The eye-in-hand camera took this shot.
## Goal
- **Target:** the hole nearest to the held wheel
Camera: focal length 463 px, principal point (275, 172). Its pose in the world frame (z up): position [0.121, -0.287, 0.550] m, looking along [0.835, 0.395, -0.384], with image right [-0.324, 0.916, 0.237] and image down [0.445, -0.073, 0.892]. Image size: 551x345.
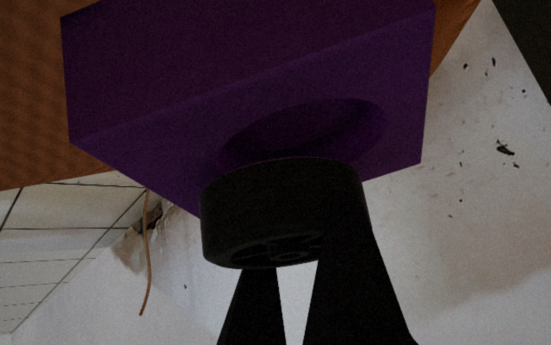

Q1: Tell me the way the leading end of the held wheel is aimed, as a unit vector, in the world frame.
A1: [-0.05, 0.08, -1.00]
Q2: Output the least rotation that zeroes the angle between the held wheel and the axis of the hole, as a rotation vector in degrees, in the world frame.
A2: [-5, -3, 0]
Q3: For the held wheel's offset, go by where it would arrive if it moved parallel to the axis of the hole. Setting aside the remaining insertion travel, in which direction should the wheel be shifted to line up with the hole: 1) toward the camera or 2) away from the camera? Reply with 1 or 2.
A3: 1
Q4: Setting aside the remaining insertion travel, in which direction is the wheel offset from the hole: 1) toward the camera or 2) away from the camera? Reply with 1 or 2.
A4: 2
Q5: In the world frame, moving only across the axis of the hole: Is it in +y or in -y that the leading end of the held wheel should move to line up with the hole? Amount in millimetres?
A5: +y, 5.3 mm
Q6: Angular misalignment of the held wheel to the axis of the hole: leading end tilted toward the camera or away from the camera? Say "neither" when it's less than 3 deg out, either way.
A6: neither
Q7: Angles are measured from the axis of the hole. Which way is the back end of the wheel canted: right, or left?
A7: It's canted left.
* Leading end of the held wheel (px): (278, 182)
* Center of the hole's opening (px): (302, 148)
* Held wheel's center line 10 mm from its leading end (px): (284, 220)
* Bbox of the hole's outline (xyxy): [216, 98, 388, 186]
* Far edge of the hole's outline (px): (308, 179)
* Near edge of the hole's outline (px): (294, 105)
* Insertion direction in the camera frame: [-0.24, -0.89, 0.38]
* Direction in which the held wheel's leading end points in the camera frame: [-0.14, -0.92, 0.37]
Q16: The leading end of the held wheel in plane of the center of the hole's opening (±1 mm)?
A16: No
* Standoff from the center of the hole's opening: 5.3 mm
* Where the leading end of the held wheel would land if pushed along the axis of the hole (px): (273, 164)
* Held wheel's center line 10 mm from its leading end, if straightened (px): (288, 219)
